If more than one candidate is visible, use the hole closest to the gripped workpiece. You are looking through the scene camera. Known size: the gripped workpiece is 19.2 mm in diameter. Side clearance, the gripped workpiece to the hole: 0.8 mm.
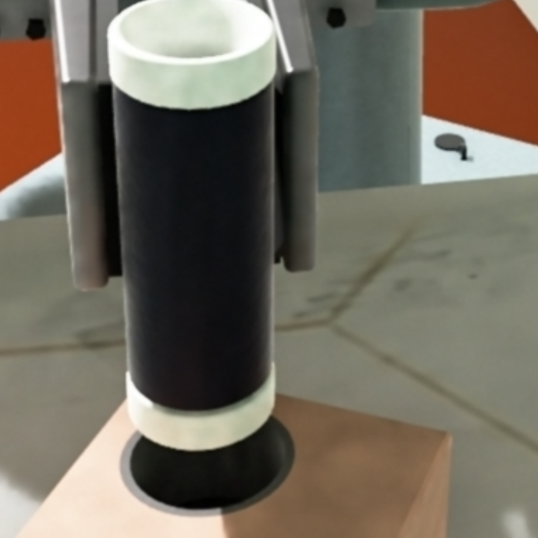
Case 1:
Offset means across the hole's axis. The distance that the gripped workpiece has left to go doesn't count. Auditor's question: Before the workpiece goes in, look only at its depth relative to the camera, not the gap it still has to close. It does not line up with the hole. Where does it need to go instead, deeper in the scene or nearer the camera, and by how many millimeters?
Nearer the camera, 2 mm

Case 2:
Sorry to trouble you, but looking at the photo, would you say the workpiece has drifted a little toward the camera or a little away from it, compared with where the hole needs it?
away

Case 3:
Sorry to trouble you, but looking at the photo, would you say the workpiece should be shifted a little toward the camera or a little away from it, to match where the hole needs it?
toward
